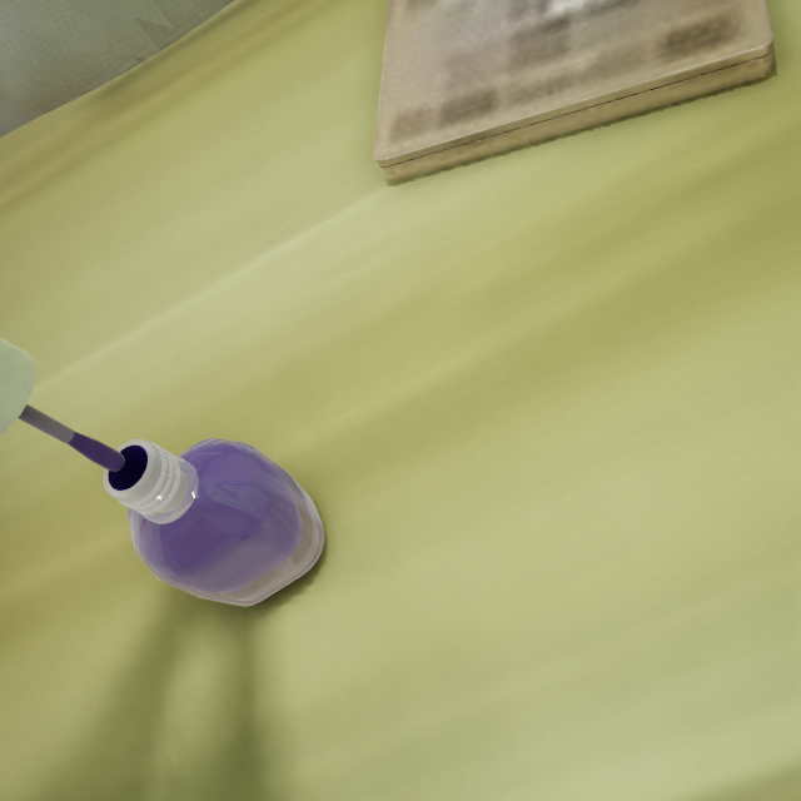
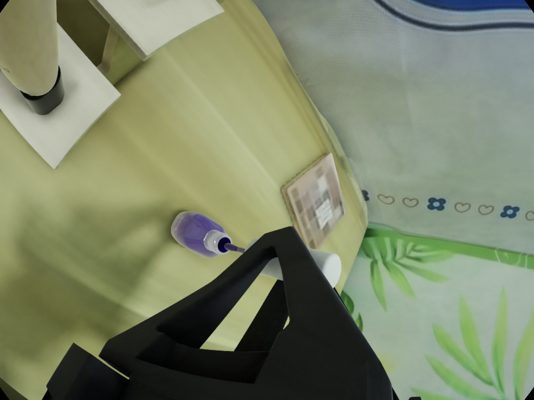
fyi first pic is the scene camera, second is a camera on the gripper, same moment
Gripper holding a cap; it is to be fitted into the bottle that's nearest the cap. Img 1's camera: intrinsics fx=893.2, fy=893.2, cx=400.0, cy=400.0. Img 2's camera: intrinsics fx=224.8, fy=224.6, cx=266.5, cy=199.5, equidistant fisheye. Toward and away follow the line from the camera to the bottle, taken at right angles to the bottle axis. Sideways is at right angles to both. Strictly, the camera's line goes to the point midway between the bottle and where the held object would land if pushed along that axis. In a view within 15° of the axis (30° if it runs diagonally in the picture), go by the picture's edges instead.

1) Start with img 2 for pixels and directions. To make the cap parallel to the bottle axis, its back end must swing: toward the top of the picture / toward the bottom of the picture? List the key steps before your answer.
Leading end at [226, 245]
50 mm back along its center line: [293, 264]
If it were straight, that would be at [294, 272]
The difference has a component of 7.2 px toward the top of the picture
At about 2.41 px/mm, that's 7.2 / 2.41 = 3.0 mm
Its back end leans asin(3.0 / 50) = 3° that way, so its leading end points toward the bottom of the picture
=> down

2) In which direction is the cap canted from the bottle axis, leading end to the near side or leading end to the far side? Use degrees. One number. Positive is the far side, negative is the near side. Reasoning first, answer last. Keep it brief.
Leading end at [226, 245]
50 mm back along its center line: [293, 264]
If it were straight, that would be at [294, 272]
The difference has a component of 3.2 px to the near side
At about 1.39 px/mm, that's 3.2 / 1.39 = 2.3 mm
Its back end leans asin(2.3 / 50) = 3° that way, so its leading end points to the far side
=> 3

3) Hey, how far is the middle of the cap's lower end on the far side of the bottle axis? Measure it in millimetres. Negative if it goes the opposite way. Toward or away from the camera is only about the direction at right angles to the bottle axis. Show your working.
Img 2: leading end at [226, 245], bottle at [224, 245]
Img 1: leading end at [119, 464], bottle at [127, 467]
Let g be the gap along the axis, d the offset away from img 2's camera, and s the offset downward in img 2
s ≈ 0.1 mm
In img 2 it looks 1.1 mm out along the axis: 0.59 g + 0.81 d = 1.1
In img 1 it looks 1.6 mm out along the axis: 0.74 g - 0.33 d - 0.59 s = 1.6
Solving: g = 2.1 mm, d = -0.2 mm
=> -0.2
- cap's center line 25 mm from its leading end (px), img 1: [11, 404]
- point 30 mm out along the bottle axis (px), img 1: [5, 397]
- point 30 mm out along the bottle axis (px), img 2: [258, 258]
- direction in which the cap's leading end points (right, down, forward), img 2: [-0.68, 0.00, 0.73]
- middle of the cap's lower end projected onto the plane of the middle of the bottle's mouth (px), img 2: [224, 245]
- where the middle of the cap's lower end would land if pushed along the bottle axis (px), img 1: [126, 468]
